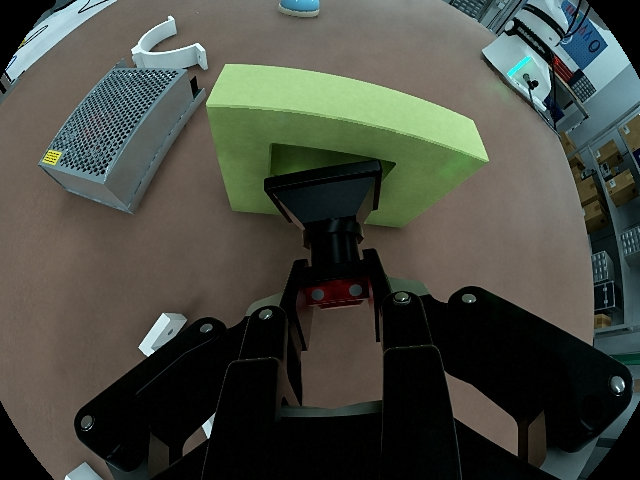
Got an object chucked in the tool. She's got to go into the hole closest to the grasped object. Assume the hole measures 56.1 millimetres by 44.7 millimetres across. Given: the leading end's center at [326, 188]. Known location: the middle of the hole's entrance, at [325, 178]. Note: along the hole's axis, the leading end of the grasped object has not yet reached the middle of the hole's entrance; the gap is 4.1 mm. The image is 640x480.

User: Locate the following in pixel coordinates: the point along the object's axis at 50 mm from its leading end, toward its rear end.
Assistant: [338, 291]
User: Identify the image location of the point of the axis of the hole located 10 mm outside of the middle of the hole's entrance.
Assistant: [325, 196]
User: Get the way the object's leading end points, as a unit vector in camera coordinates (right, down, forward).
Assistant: [-0.10, -0.94, 0.32]
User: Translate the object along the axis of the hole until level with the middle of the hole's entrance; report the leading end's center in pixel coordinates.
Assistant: [326, 181]
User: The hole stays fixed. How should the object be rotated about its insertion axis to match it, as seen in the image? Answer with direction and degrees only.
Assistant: clockwise 21 degrees
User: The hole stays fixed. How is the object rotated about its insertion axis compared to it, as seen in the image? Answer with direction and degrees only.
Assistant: counterclockwise 21 degrees
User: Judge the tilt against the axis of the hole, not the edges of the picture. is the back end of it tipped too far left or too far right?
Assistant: right
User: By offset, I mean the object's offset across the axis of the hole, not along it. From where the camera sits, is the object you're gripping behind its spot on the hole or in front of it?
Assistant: Behind
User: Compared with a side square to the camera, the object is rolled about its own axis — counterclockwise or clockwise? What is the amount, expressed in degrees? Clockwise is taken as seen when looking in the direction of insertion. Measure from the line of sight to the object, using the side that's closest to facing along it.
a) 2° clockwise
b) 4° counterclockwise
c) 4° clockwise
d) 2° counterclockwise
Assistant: b
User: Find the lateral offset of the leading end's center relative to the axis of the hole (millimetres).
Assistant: 3 mm
